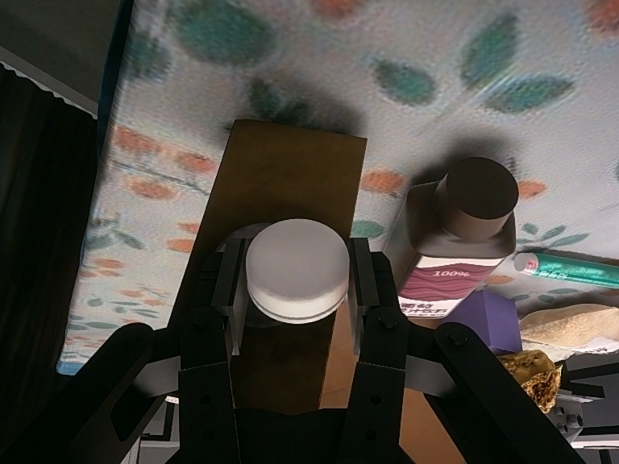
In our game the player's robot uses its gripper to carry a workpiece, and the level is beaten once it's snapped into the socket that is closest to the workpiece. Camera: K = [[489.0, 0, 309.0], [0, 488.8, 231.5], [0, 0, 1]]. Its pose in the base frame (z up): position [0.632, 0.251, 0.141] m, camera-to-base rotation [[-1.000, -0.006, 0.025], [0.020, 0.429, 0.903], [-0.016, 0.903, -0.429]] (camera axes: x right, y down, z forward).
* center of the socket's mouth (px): x=263, y=272
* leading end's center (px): x=298, y=279
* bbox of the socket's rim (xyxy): [211, 226, 314, 323]
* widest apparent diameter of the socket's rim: 104 px
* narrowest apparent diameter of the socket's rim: 96 px
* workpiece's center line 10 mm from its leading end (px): x=297, y=263
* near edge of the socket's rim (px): x=269, y=322
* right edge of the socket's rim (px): x=314, y=265
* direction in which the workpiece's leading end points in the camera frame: [0.00, 0.64, 0.77]
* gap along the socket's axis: 0.70 cm
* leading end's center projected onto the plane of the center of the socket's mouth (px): x=298, y=285
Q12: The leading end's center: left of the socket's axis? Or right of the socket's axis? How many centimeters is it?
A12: right, 1.28 cm
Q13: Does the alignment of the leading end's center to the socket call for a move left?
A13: yes
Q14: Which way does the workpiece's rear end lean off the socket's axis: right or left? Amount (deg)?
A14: right, 1.7°
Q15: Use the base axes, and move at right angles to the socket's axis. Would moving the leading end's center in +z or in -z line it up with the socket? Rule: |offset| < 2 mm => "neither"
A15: -z
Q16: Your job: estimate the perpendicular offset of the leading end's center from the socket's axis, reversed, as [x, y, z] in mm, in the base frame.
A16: [13.8, -0.4, -4.9]
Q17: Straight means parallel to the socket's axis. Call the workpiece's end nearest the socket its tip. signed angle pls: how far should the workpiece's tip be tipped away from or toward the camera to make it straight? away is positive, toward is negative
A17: +14.0°
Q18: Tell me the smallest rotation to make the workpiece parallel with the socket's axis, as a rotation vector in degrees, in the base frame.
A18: [-14, 0, -1]
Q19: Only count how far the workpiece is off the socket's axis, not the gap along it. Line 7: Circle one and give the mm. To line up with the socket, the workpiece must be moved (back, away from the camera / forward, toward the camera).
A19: Back, away from the camera, 7.2 mm
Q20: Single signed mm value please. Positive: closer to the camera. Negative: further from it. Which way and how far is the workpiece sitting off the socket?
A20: 7.2
